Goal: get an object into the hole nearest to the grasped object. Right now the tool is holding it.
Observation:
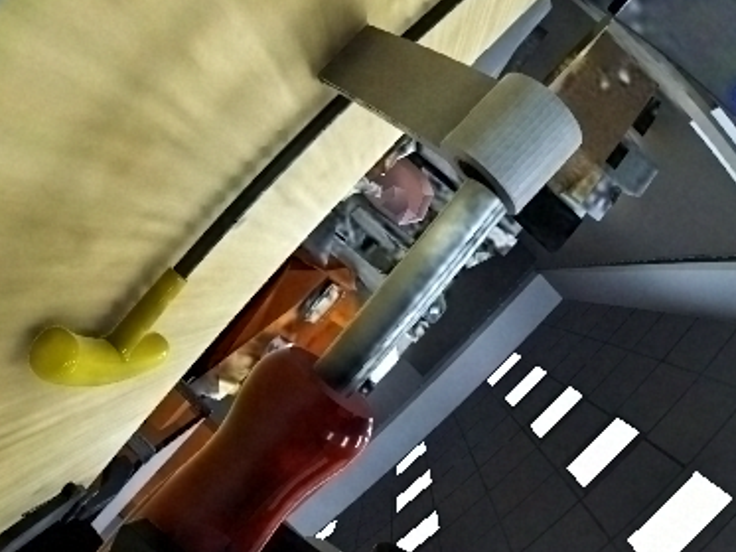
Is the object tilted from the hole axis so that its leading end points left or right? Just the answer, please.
left
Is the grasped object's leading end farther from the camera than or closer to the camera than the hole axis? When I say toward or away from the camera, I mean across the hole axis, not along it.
closer
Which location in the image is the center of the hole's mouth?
[477, 179]
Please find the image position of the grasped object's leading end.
[487, 194]
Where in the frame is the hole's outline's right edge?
[497, 198]
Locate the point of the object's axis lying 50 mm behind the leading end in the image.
[330, 381]
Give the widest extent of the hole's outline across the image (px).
54 px
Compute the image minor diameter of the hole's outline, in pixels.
12 px
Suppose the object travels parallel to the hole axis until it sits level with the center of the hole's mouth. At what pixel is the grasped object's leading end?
[494, 187]
